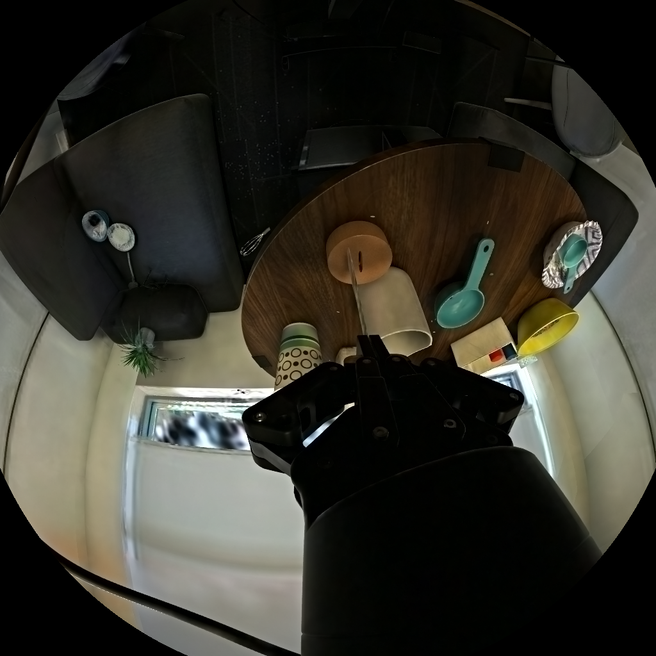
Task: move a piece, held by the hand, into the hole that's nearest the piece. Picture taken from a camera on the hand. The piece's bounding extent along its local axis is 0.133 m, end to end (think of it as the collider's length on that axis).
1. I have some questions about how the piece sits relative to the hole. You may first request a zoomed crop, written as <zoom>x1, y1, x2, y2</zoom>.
<zoom>260, 200, 440, 380</zoom>
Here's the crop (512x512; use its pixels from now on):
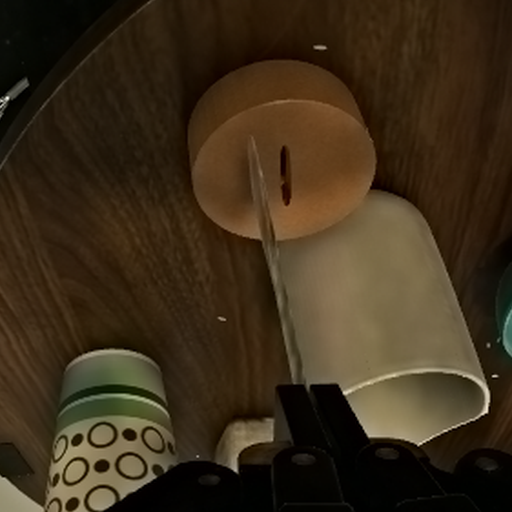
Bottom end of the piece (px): [254, 171]
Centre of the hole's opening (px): [285, 176]
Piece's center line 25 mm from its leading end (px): [262, 209]
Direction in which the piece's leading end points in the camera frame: [-0.05, -0.72, 0.69]
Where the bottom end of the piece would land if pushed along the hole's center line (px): [251, 157]

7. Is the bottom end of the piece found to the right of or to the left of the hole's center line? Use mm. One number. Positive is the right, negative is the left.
-11.2

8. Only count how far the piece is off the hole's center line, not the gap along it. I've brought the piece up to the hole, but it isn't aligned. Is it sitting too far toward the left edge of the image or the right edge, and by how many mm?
The left edge, 11.2 mm

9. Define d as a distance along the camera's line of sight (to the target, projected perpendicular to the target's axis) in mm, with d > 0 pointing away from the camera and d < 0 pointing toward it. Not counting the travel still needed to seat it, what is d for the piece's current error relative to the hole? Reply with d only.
-13.2

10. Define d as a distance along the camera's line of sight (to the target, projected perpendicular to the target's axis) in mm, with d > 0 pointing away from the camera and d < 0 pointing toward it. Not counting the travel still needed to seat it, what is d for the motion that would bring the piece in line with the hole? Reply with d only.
13.2

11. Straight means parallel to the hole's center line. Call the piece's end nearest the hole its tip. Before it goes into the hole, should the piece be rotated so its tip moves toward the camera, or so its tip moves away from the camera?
It should be rotated so its tip moves toward the camera.
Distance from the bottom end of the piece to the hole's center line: 17.3 mm
